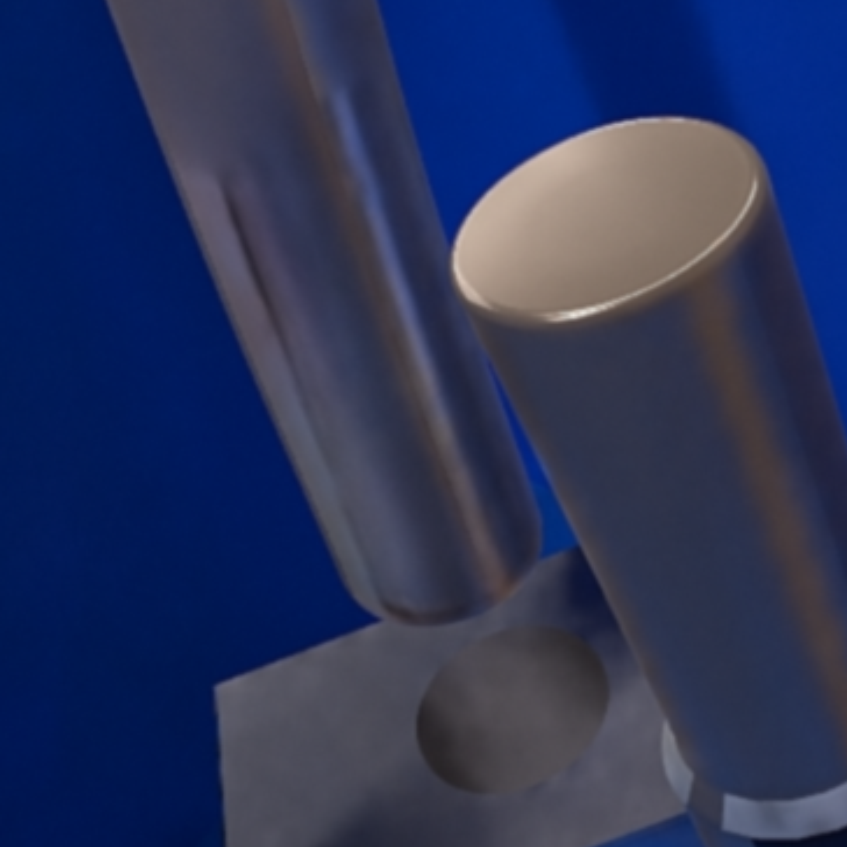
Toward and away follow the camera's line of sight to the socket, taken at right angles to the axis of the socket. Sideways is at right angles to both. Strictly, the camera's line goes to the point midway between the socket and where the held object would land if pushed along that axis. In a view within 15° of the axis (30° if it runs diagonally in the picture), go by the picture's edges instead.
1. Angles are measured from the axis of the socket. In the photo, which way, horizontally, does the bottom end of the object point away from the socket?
Left
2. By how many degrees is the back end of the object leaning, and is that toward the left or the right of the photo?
9°, toward the right.
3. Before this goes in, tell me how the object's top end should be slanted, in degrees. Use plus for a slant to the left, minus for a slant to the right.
+9°
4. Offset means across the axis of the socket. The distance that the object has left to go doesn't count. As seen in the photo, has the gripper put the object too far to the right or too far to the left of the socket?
It has put it too far to the right.
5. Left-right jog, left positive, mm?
1.7 mm
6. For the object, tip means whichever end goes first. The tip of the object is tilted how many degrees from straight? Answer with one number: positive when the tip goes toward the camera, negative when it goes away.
+7°
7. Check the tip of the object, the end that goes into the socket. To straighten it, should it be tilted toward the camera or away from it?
Away from it
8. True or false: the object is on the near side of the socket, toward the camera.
True
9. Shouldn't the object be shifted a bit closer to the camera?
No
